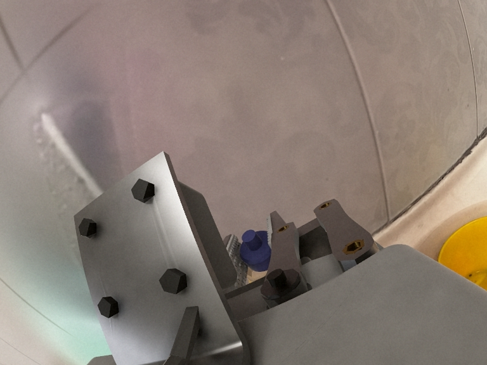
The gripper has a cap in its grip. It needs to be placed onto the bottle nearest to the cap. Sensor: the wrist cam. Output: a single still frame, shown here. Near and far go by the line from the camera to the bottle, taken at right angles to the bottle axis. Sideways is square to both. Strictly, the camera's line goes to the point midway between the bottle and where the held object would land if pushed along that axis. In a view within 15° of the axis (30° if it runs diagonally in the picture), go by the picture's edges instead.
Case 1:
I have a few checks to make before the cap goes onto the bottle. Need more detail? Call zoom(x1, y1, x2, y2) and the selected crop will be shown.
zoom(220, 200, 320, 300)
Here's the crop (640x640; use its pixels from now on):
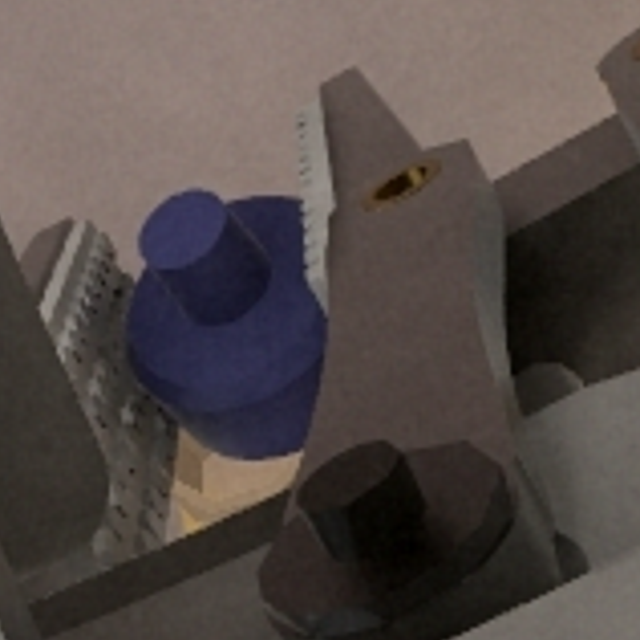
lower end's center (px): [280, 352]
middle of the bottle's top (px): [241, 433]
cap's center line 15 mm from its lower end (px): [215, 271]
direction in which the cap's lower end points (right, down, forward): [0.47, 0.71, 0.53]
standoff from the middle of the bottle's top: 8.5 mm
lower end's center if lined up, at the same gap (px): [205, 388]
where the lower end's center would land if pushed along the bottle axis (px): [314, 398]
